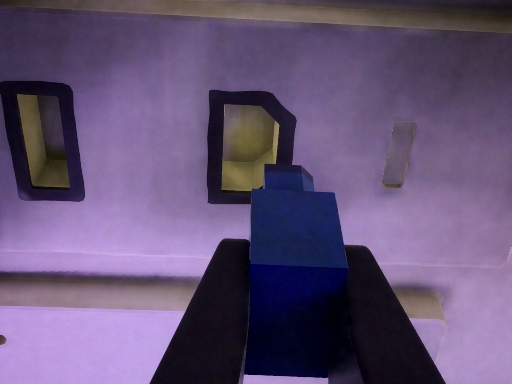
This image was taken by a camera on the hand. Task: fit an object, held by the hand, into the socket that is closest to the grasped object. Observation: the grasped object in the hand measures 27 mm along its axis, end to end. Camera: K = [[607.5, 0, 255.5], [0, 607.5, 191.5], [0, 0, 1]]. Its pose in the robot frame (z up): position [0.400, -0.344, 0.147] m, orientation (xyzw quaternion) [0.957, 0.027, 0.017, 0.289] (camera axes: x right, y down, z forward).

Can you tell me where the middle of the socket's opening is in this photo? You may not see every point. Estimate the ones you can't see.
(250, 151)
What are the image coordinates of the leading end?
(285, 206)
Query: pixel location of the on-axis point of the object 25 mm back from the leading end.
(291, 316)
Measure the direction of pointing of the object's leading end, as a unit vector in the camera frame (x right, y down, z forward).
[0.01, -0.57, 0.82]
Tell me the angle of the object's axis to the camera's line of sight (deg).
36°
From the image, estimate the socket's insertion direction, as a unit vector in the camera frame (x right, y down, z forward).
[-0.02, -0.55, 0.83]
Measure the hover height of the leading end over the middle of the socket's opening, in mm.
13 mm
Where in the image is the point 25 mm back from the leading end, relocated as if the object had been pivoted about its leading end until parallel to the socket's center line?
(295, 313)
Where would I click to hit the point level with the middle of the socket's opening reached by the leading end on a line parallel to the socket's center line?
(281, 166)
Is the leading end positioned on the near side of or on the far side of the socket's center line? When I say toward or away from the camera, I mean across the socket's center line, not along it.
Far side
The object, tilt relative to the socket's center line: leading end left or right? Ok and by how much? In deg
Right, 1°
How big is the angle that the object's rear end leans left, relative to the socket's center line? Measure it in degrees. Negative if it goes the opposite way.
1
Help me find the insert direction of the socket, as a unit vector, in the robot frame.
[0.00, 0.00, -1.00]
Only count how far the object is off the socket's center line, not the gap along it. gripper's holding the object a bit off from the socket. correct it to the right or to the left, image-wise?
to the left
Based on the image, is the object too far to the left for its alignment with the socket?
No
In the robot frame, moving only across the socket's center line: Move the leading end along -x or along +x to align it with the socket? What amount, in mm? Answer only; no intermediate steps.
-x, 6 mm
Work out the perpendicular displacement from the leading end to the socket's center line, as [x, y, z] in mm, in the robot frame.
[-5.9, 2.8, 0.0]
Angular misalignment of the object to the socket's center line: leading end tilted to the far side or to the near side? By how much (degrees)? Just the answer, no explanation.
Near side, 1°
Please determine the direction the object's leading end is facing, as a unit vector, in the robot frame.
[0.02, 0.02, -1.00]
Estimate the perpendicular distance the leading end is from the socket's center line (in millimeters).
7 mm
